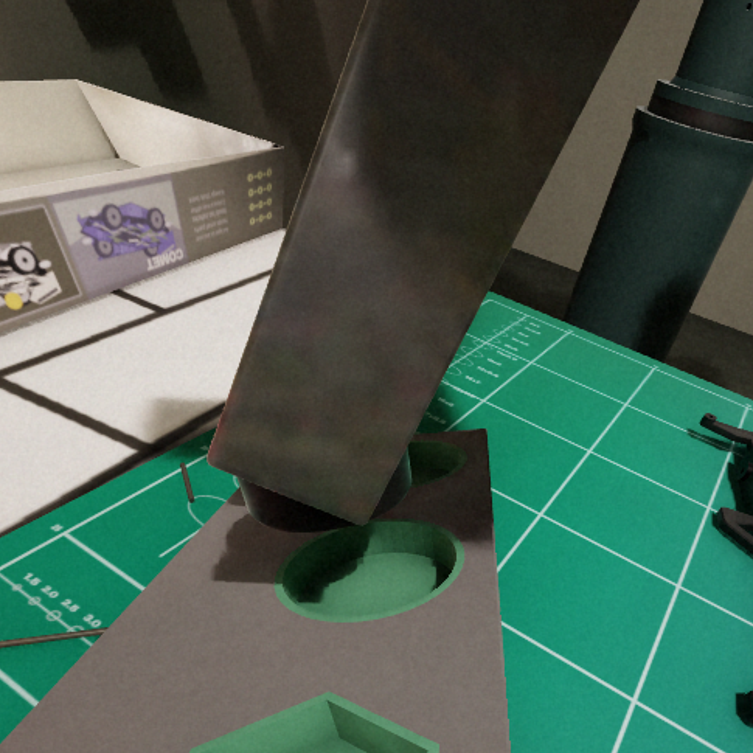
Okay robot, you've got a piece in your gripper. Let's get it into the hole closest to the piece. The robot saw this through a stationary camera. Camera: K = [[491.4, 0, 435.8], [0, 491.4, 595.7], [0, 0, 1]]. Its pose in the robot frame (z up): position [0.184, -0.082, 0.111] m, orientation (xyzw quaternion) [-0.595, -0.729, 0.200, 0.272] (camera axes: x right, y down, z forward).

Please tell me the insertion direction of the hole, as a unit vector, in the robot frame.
[0.23, 0.29, -0.93]

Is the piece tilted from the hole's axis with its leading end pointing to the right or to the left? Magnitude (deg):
0 degrees

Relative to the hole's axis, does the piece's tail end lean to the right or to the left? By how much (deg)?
0 degrees

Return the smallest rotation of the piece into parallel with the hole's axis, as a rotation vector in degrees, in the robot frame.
[0, 1, 0]

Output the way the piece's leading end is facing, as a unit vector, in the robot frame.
[0.24, 0.29, -0.93]

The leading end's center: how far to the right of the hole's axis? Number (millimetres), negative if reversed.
-3

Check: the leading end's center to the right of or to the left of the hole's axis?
left
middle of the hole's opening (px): (369, 562)
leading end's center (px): (332, 496)
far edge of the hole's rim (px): (359, 524)
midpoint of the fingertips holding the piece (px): (288, 444)
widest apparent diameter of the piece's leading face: 165 px
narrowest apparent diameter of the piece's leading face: 62 px
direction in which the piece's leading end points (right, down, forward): [0.10, 0.82, 0.57]
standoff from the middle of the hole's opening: 12 mm
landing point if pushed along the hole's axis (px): (349, 565)
